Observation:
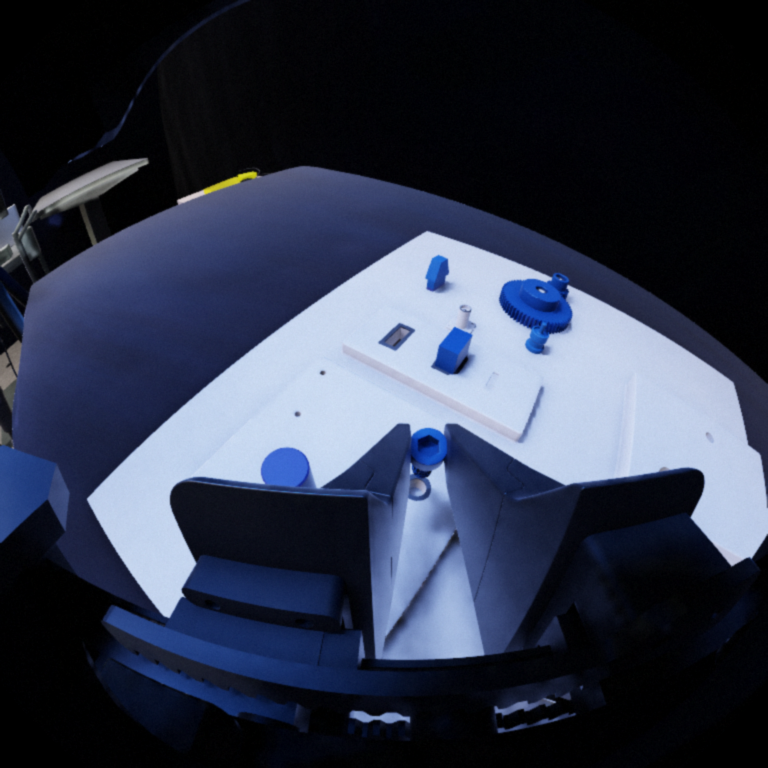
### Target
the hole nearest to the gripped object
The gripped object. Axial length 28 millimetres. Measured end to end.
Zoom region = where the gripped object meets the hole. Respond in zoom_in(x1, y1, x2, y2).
zoom_in(370, 410, 490, 530)
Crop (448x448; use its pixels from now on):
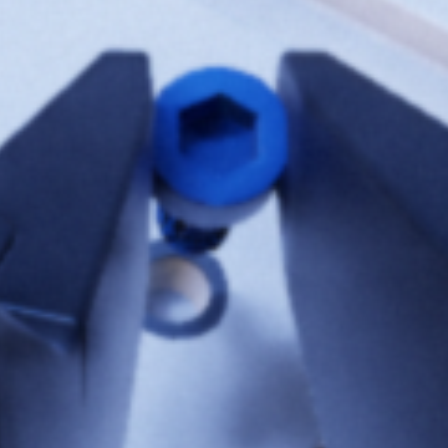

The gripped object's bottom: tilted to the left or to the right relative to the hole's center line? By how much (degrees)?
0°

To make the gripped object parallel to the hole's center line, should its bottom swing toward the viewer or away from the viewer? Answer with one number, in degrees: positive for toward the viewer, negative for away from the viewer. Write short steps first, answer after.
If it were straight, the gripped object would be seen about 28° from end-on
It's seen about 15° from end-on
Its rear end leans 28 - 15 = 13° toward the viewer, so its bottom points away from the viewer
So: 13

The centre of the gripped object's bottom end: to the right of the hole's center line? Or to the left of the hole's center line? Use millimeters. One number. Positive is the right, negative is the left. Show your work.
Bottom at [194, 218], hole at [173, 288]
Gap along the axis ≈ 18.2 mm
Pushed straight in, it lands at [172, 287]
Its miss has a component of 1.4 px to the left
Scale that way ≈ 8.53 px/mm
Offset = 1.4 / 8.53 = 0.2 mm
So: -0.2
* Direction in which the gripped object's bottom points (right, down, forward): [0.03, 0.48, 0.88]
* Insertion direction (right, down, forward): [-0.04, 0.66, 0.75]
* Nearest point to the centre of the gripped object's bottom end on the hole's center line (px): [195, 218]
